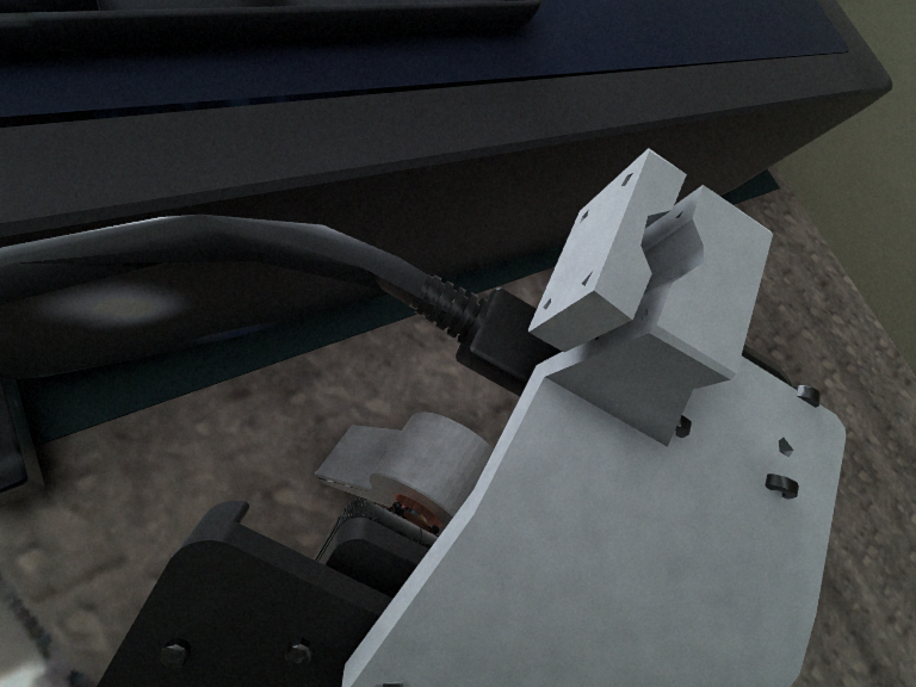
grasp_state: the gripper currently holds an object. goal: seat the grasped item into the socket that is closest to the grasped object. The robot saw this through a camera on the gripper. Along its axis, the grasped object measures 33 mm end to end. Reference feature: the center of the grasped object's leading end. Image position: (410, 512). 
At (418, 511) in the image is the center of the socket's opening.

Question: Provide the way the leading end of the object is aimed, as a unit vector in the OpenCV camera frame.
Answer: [0.38, -0.79, 0.48]
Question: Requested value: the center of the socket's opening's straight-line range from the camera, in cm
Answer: 19.2 cm
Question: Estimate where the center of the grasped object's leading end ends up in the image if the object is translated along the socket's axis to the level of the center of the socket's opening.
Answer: (412, 509)
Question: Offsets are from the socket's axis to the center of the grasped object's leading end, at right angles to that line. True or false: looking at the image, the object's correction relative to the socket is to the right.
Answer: True
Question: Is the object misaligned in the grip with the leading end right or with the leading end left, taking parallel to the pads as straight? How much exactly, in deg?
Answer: Unclear from this view: somewhere between 23° left and 12° right. I'd look again from closer, or from another side.
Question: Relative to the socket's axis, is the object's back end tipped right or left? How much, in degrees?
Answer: right, 8°
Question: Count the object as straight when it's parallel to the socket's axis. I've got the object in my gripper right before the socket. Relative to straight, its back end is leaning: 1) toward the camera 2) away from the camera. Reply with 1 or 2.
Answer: 2
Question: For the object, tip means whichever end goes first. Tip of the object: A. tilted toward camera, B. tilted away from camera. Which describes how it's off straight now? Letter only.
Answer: A
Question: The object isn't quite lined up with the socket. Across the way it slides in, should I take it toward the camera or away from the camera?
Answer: toward
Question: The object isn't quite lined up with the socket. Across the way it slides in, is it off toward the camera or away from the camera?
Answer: away
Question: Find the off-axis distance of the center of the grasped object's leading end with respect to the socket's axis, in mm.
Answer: 3.7 mm
